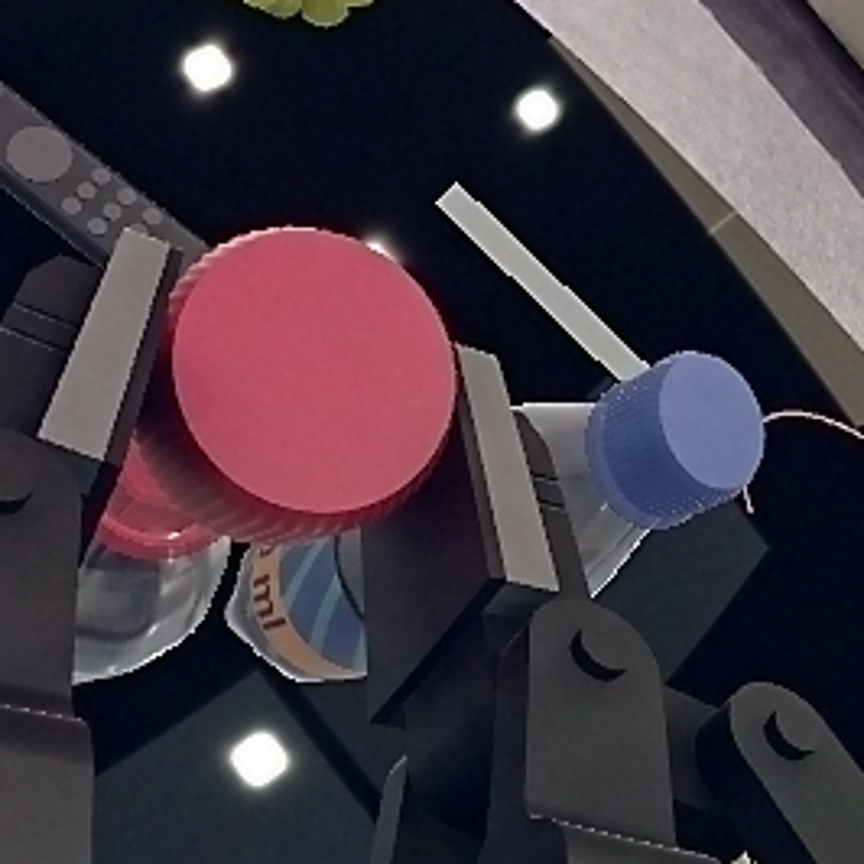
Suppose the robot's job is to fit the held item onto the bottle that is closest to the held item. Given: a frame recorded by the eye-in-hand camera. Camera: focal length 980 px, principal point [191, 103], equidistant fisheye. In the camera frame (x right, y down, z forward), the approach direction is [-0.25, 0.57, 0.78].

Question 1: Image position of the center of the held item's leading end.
[272, 405]
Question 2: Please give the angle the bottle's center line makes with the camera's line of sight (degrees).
22
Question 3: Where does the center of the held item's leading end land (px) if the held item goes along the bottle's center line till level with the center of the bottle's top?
[187, 485]
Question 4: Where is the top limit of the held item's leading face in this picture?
[271, 272]
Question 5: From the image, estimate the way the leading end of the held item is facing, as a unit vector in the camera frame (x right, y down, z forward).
[-0.19, 0.50, 0.84]
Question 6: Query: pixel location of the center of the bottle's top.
[181, 430]
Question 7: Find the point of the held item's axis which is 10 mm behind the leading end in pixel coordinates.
[300, 382]
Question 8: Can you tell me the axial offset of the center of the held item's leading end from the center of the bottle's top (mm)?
36.7
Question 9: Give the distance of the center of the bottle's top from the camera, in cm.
14.1 cm
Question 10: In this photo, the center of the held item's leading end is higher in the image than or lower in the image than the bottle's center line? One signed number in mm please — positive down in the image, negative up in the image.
8.1
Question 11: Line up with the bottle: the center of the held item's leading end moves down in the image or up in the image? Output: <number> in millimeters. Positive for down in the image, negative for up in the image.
-8.1
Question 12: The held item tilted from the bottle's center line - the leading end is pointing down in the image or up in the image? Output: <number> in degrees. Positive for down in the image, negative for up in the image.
-5
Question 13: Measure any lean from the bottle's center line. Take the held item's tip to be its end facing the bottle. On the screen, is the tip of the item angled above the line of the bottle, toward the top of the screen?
Yes
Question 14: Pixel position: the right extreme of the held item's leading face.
[406, 410]
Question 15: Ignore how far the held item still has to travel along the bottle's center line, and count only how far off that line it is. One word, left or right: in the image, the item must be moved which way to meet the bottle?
left
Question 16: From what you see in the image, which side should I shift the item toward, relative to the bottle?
The left
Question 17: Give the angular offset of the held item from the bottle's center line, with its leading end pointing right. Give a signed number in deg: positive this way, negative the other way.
3
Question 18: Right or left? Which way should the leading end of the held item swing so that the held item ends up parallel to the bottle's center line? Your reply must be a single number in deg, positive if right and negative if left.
-3
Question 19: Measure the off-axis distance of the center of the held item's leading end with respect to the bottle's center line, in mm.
8.1
